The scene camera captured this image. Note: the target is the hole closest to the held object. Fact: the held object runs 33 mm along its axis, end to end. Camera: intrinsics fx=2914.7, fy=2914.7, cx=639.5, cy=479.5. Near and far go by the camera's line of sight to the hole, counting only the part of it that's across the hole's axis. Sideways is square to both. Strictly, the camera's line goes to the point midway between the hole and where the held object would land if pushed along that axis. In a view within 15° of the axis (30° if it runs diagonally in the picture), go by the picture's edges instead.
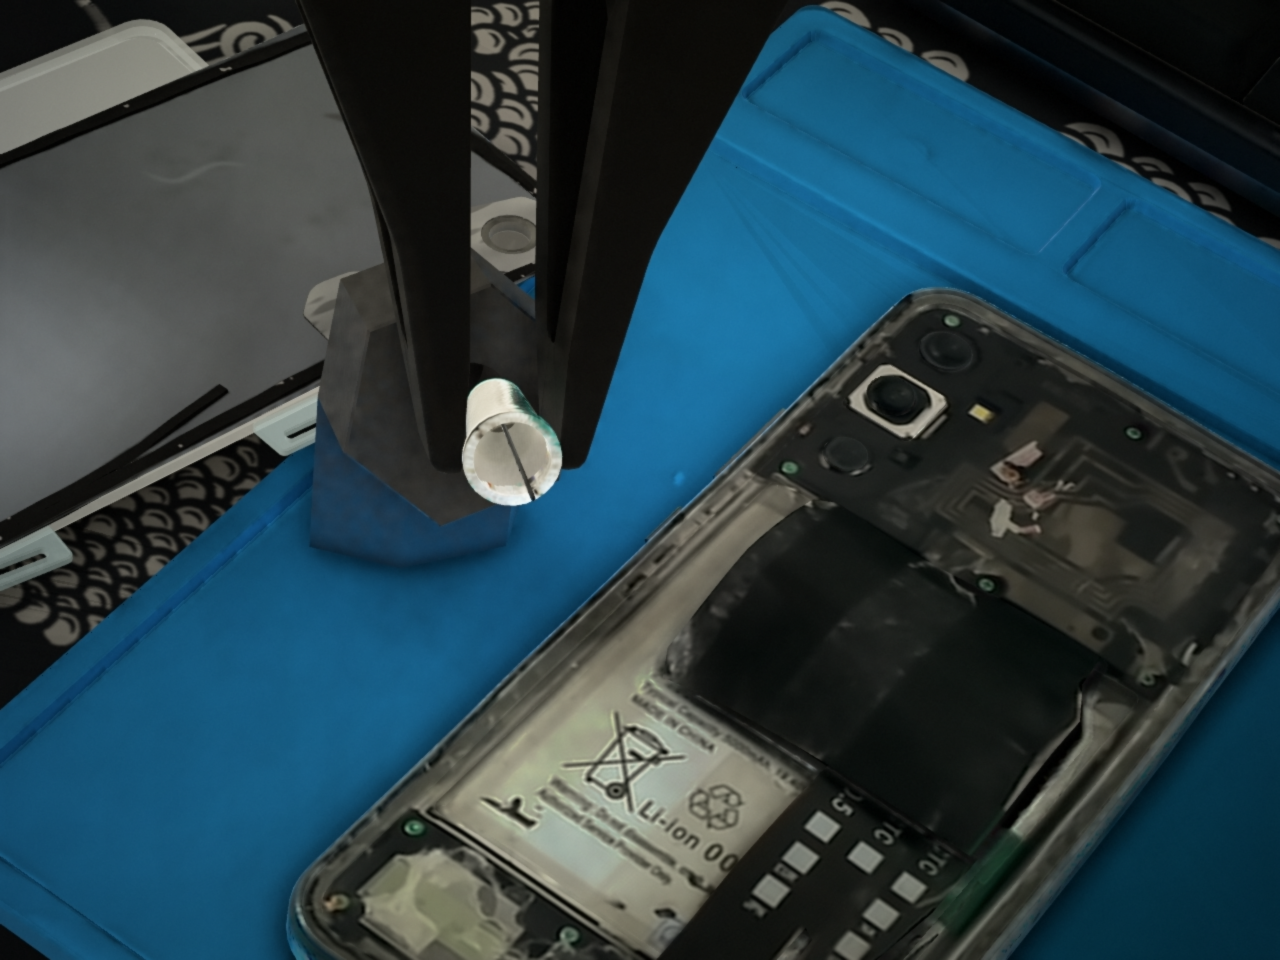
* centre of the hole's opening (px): (465, 407)
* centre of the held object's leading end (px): (495, 405)
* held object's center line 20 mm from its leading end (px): (512, 455)
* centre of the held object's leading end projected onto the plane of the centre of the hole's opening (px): (468, 363)
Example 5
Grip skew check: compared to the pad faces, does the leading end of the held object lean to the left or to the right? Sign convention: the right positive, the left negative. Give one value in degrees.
2
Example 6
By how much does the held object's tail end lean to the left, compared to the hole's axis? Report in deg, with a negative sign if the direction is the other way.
4
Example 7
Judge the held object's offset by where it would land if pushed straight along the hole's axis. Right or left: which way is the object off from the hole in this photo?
It's off to the right.
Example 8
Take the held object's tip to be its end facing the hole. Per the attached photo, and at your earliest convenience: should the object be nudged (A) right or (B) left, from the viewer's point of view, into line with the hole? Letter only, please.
B
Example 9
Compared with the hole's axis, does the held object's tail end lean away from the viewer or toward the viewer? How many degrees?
3° toward
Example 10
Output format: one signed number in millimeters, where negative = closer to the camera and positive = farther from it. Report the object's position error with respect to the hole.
-5.1
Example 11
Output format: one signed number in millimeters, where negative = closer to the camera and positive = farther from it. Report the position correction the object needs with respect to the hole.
5.1
